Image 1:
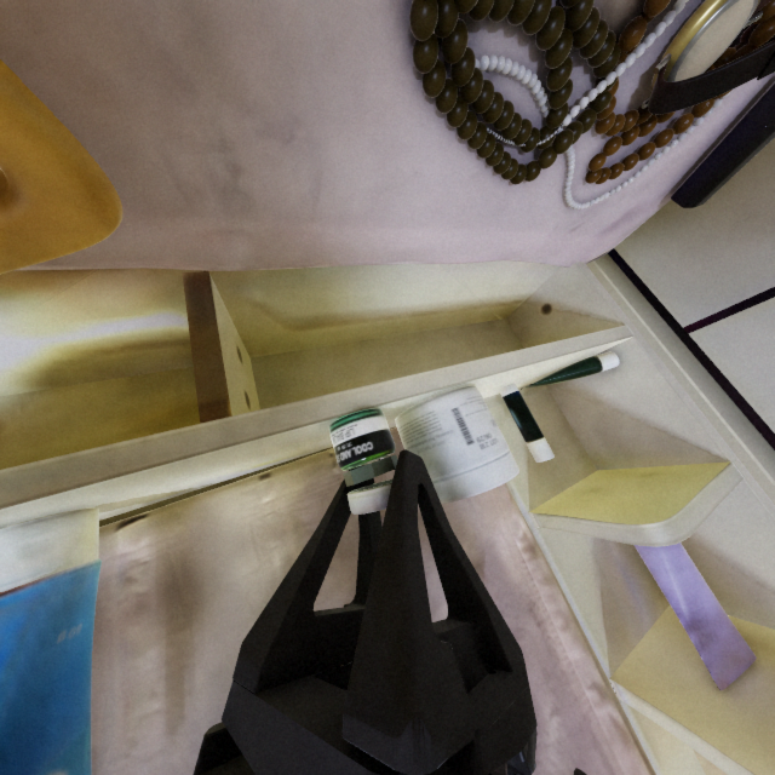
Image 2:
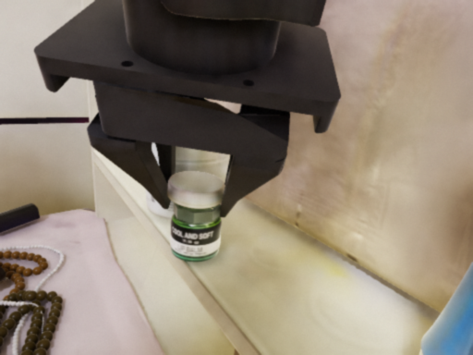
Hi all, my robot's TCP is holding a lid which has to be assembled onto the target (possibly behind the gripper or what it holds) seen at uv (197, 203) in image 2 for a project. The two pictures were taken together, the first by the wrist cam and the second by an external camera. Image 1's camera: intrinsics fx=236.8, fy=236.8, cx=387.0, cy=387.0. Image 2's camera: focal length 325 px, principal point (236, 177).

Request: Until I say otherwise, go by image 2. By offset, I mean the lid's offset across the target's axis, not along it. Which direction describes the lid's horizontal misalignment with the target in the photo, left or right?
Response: Left
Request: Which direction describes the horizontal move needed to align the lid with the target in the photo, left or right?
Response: Right
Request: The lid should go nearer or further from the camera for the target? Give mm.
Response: Nearer, 1.4 mm.
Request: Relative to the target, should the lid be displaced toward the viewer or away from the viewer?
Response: Toward the viewer
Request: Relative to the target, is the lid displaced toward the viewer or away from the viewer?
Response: Away from the viewer
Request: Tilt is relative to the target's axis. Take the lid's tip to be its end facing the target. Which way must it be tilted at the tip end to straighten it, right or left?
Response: right
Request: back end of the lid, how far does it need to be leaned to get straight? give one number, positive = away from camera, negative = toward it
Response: +5°
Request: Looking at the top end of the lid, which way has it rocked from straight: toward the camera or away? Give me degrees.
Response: Toward the camera, 5°
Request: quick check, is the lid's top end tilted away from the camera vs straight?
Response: no
